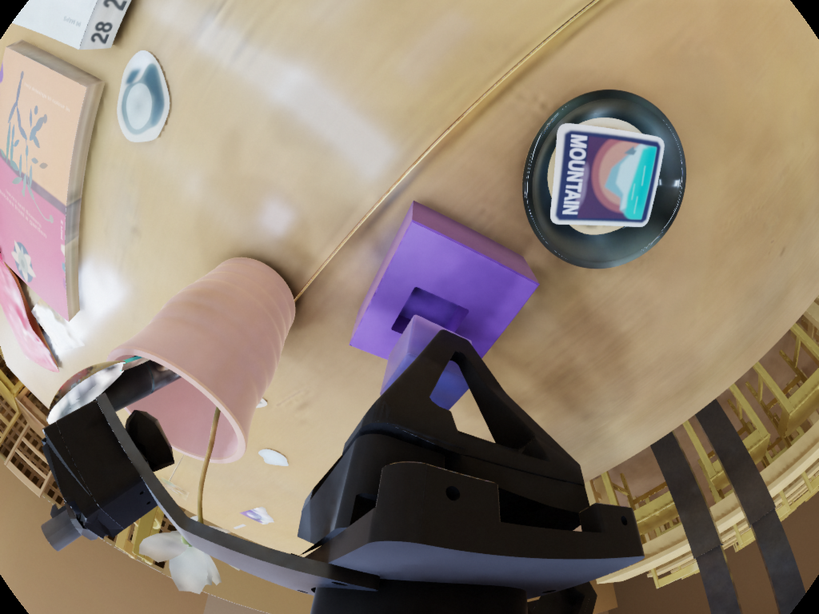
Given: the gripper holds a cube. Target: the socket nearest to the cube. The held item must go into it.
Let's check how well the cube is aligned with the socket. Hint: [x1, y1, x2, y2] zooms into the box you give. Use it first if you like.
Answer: [340, 270, 480, 410]
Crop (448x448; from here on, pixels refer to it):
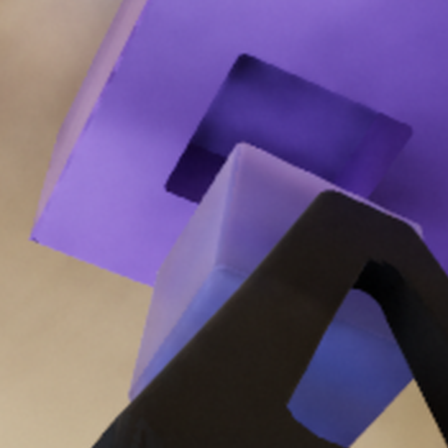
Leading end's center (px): (287, 248)
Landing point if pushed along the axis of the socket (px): (284, 160)
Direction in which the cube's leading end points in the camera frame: [0.11, -0.54, 0.84]
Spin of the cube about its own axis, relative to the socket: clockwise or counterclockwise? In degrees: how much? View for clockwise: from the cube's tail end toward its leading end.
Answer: 0°
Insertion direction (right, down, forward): [0.03, -0.55, 0.83]
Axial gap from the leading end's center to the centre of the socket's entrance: 22.1 mm
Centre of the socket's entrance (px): (287, 160)
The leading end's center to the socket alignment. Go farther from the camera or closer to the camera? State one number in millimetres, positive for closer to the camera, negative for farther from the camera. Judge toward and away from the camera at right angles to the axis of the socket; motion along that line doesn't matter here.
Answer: 0.0
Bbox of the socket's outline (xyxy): [161, 51, 416, 255]
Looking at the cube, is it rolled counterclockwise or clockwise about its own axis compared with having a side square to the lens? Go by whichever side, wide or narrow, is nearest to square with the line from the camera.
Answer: Clockwise
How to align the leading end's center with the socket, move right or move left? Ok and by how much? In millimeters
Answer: Right, 0.4 mm
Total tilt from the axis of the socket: 5°
